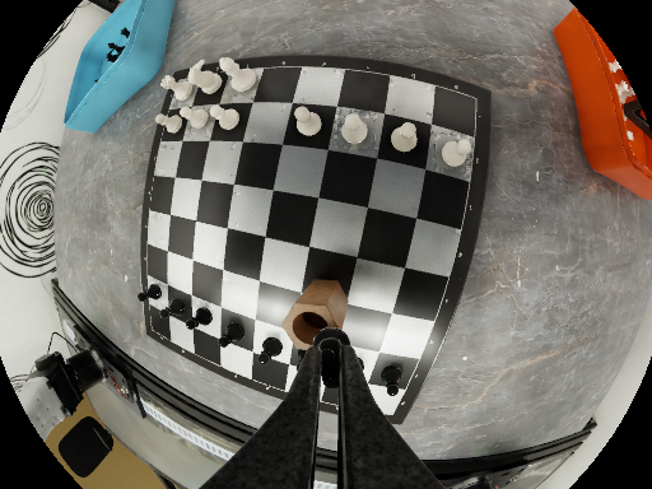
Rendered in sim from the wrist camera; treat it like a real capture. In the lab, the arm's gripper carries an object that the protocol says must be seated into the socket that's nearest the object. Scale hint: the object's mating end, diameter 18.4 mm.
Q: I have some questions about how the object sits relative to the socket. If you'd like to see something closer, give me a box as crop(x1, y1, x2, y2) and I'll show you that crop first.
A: crop(280, 290, 420, 430)
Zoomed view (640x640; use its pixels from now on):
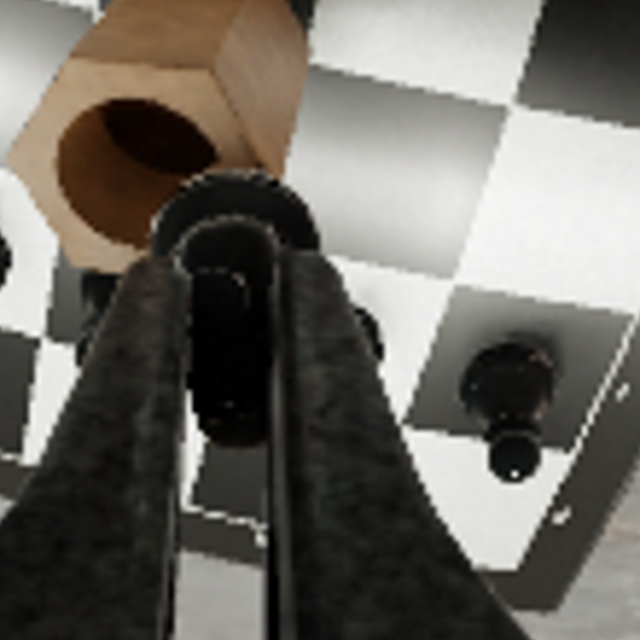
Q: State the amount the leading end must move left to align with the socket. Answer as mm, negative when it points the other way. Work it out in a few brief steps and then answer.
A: Leading end at (235, 234), socket at (137, 175)
Gap along the axis ≈ 1.5 mm
Pushed straight in, it lands at (237, 227)
Its miss has a component of 112.0 px right
Scale that way ≈ 9.06 px/mm
Offset = 112.0 / 9.06 = 12.4 mm
Final answer: 12.4
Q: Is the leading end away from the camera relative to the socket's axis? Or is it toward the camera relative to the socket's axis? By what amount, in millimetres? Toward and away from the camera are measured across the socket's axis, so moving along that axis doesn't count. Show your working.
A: Leading end at (235, 234), socket at (137, 175)
Gap along the axis ≈ 1.5 mm
Pushed straight in, it lands at (237, 227)
Its miss has a component of 12.0 px away from the camera
Scale that way ≈ 7.62 px/mm
Offset = 12.0 / 7.62 = 1.6 mm
Final answer: away, 1.6 mm
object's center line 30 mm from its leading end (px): (229, 409)
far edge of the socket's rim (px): (113, 241)
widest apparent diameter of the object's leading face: 163 px
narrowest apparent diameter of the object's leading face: 135 px
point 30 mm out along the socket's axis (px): (58, 328)
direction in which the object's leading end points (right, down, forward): [0.04, -0.14, 0.99]
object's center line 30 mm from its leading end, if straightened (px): (182, 403)
